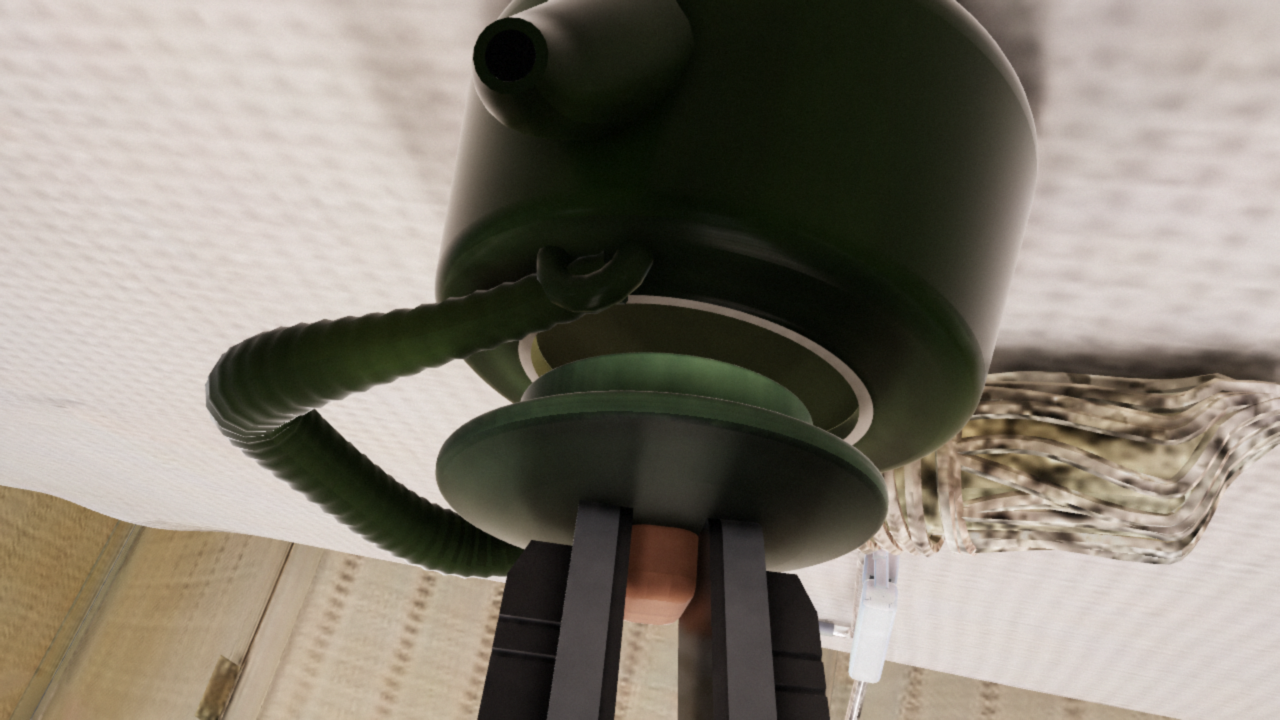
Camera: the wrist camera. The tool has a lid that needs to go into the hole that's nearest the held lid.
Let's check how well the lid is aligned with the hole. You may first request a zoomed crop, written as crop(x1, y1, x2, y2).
crop(270, 30, 960, 720)
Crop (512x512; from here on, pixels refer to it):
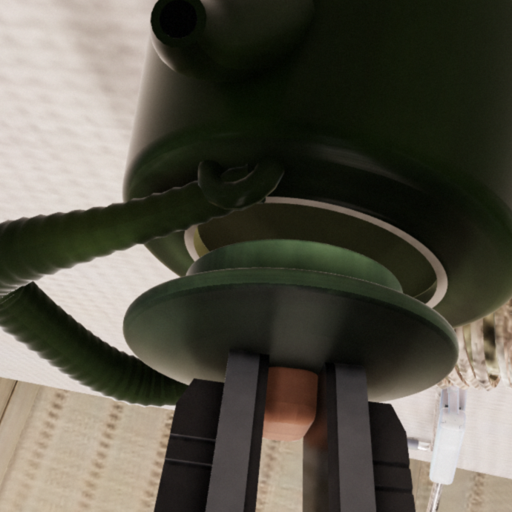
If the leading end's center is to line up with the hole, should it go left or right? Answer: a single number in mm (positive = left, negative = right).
-2.8
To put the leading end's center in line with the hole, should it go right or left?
Right
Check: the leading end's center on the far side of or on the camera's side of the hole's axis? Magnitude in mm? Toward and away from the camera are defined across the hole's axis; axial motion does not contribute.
9.8 mm to the camera's side
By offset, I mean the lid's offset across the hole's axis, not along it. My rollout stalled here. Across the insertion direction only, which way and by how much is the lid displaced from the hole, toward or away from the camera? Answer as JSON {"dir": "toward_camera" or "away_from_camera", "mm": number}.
{"dir": "toward_camera", "mm": 9.8}
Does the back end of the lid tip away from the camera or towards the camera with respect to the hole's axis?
Towards
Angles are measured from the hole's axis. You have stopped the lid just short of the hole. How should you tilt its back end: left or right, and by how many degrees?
Left, 8°
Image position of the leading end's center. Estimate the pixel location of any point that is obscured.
[293, 292]
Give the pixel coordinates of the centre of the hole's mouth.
[312, 270]
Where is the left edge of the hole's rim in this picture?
[192, 243]
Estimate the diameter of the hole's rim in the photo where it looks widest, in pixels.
247
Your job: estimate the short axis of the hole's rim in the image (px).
105
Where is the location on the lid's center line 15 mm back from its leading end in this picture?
[287, 366]
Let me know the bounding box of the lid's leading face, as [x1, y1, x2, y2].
[185, 238, 402, 334]
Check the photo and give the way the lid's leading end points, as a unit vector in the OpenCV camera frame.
[0.08, -0.87, 0.49]
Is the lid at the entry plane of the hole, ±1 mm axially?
No
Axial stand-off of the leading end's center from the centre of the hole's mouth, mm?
10.2 mm
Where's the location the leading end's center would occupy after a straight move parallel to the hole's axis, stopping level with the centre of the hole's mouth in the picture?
[303, 247]
